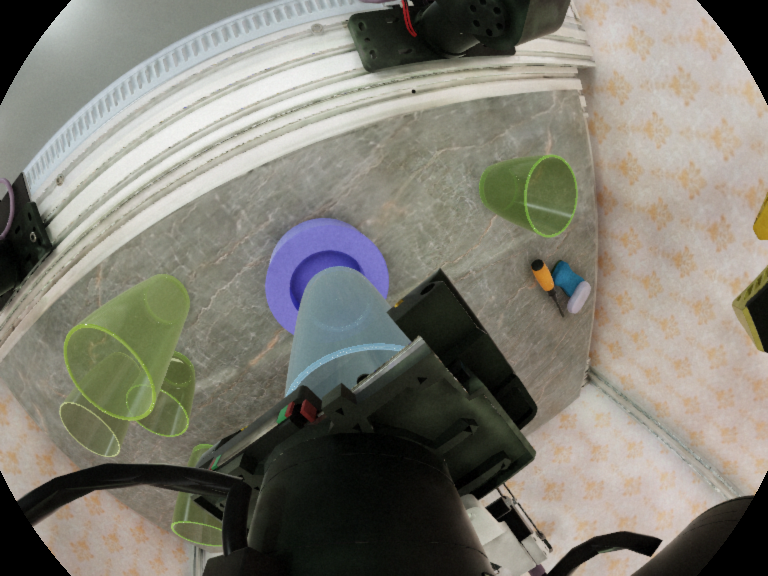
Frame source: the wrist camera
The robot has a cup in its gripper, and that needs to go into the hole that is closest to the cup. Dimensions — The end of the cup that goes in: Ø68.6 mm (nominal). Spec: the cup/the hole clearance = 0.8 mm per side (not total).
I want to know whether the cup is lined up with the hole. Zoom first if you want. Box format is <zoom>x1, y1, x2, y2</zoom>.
<zoom>220, 200, 440, 420</zoom>
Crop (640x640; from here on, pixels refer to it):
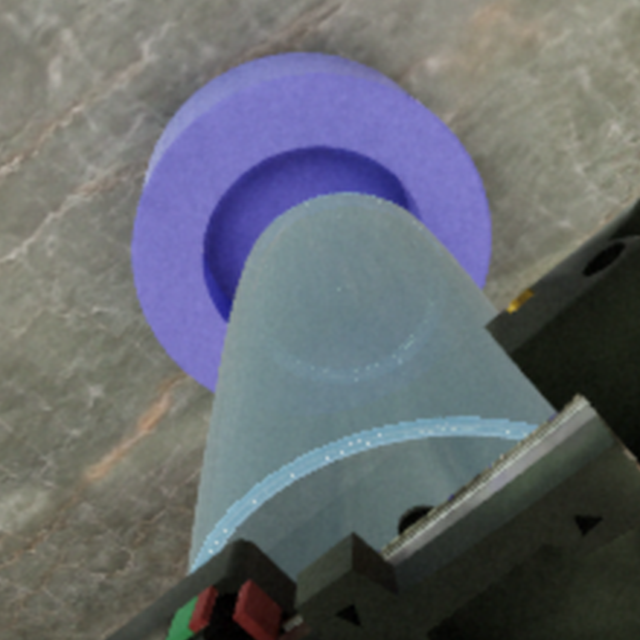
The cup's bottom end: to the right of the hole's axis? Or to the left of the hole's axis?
Right
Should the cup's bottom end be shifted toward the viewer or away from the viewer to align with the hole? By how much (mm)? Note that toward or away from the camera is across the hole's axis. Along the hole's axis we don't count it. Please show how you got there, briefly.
Leading end at (344, 290), hole at (316, 257)
Gap along the axis ≈ 3.7 mm
Pushed straight in, it lands at (342, 285)
Its miss has a component of 35.1 px away from the viewer
Scale that way ≈ 2.96 px/mm
Offset = 35.1 / 2.96 = 11.9 mm
=> Toward, 11.9 mm
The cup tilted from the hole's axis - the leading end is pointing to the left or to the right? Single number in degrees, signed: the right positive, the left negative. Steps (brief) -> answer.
Leading end at (344, 290)
50 mm back along its center line: (363, 369)
If it were straight, that would be at (374, 366)
The difference has a component of 11.7 px to the left
At about 3.87 px/mm, that's 11.7 / 3.87 = 3.0 mm
Its rear end leans asin(3.0 / 50) = 3° that way, so its leading end points to the right
=> 3
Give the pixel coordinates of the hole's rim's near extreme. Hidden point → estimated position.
(278, 153)
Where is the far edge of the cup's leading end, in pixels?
(375, 373)
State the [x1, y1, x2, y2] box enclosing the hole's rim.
[203, 147, 426, 358]
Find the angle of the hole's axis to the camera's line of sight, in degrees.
22 degrees
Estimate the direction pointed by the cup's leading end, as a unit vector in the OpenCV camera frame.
[-0.24, -0.37, 0.90]
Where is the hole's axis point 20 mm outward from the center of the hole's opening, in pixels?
(324, 283)
